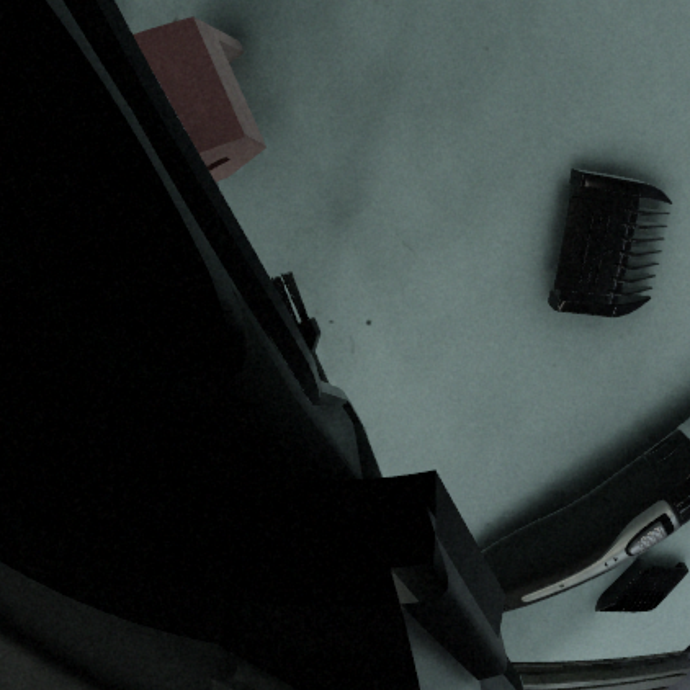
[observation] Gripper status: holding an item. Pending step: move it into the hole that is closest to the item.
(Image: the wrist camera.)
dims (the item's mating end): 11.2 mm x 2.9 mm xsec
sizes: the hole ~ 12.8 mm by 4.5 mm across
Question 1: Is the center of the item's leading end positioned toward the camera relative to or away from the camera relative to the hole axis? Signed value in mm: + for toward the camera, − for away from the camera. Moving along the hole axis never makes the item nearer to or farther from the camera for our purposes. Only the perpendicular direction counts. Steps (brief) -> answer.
Leading end at (269, 278), hole at (204, 171)
Gap along the axis ≈ 28.4 mm
Pushed straight in, it lands at (223, 173)
Its miss has a component of 9.6 px away from the camera
Scale that way ≈ 1.1 px/mm
Offset = 9.6 / 1.1 = 8.7 mm
So: -8.7

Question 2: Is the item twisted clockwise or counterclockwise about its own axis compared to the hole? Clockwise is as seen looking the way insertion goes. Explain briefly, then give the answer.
Across its leading end, its midline runs from (251, 287) to (288, 269)
Matched to the hole, that would run from (250, 287) to (290, 269)
So it's rolled about 8° counterclockwise
So: counterclockwise

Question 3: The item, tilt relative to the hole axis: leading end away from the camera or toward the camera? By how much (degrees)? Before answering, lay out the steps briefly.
If it were straight, the item would be seen about 89° from end-on
It's seen about 84° from end-on
Its tail end leans 89 - 84 = 5° toward the camera, so its leading end points away from the camera
So: away, 5°
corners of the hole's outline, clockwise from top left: (177, 183), (224, 156), (231, 159), (185, 184)
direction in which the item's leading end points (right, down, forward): [-0.39, -0.92, 0.01]
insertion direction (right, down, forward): [-0.41, -0.91, -0.08]
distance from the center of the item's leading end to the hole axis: 9.6 mm
